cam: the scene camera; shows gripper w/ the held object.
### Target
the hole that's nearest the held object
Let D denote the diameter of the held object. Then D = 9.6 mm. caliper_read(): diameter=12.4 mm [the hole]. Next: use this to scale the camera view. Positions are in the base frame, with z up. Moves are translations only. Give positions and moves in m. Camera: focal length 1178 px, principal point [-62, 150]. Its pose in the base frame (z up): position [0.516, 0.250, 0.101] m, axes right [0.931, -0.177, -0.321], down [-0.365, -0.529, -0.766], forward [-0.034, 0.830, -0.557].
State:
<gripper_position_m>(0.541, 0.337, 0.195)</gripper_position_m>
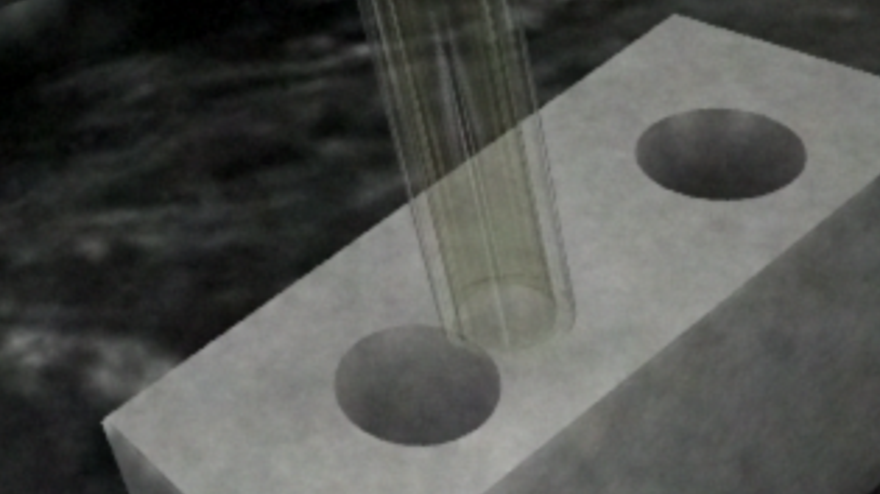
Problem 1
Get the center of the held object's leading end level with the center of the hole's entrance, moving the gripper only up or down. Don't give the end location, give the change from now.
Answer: (0.000, 0.000, -0.004)
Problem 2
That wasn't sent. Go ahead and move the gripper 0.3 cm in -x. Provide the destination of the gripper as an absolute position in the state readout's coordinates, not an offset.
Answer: (0.538, 0.337, 0.195)
